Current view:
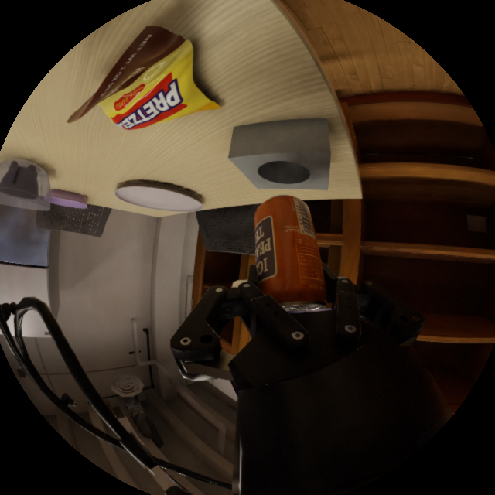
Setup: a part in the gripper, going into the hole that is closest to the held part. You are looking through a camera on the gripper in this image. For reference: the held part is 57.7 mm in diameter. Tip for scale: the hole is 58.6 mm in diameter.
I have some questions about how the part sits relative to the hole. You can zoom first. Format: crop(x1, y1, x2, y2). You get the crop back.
crop(170, 100, 390, 320)
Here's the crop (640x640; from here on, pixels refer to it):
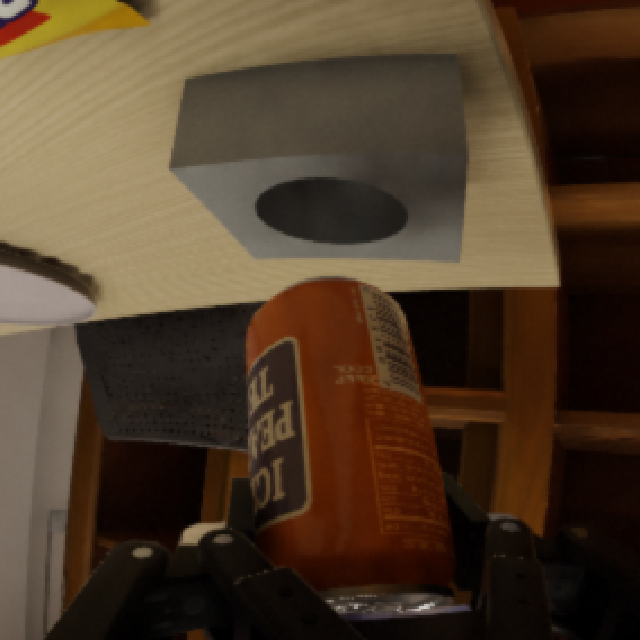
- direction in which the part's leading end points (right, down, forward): [0.00, -0.87, 0.50]
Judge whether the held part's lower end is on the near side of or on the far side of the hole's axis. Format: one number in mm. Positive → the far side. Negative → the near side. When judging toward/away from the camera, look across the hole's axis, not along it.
0.9
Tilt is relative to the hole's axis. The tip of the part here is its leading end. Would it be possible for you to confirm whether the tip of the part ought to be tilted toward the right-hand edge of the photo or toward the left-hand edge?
It ought to be tilted toward the right-hand edge.
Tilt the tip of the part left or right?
Right
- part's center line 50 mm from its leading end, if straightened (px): (311, 457)
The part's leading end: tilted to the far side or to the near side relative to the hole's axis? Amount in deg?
far side, 27°
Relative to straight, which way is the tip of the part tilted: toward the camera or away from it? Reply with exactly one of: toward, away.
away
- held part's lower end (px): (324, 320)
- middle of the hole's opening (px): (331, 214)
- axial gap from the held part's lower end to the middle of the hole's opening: 42.5 mm
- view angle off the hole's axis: 64°
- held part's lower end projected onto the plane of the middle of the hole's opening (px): (331, 215)
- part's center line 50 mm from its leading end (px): (340, 440)
